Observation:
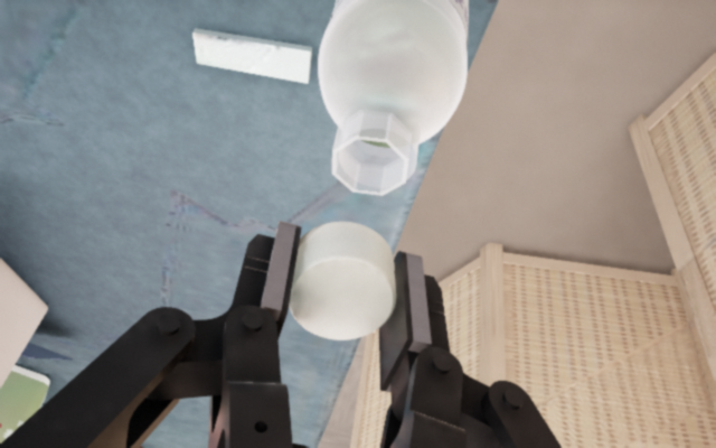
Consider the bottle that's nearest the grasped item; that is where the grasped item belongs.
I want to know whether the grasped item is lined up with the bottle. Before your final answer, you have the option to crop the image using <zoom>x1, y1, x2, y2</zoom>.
<zoom>230, 60, 520, 350</zoom>
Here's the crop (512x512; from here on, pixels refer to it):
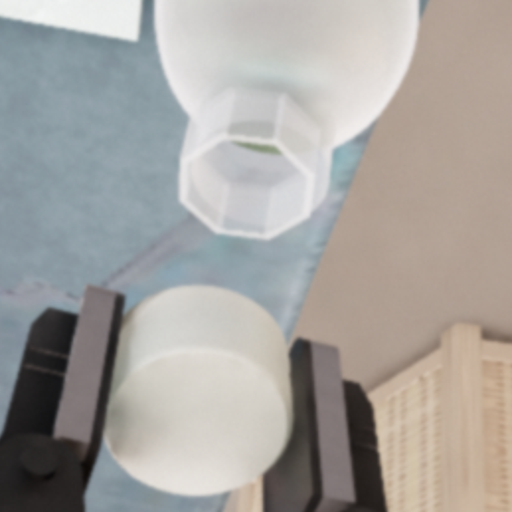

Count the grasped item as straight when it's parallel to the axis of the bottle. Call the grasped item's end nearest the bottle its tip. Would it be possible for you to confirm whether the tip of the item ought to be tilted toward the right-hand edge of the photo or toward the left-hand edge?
It ought to be tilted toward the right-hand edge.
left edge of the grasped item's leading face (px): (104, 353)

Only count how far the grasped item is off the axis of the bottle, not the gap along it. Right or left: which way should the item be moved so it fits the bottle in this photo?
right

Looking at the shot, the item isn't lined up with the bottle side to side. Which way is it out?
Left
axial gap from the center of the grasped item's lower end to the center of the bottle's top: 31.3 mm
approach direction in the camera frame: [0.13, -0.73, 0.67]
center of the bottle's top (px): (246, 188)
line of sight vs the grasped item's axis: 35°
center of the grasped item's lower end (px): (196, 364)
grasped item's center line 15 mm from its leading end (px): (197, 418)

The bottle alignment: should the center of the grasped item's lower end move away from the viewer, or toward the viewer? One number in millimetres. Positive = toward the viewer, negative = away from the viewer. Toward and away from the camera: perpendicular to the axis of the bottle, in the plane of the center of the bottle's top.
+13.3

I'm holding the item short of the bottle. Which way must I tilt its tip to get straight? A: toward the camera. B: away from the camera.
A
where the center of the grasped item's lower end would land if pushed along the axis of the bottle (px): (220, 236)
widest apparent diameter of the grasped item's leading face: 184 px
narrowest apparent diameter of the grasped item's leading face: 151 px
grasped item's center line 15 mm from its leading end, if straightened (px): (183, 436)
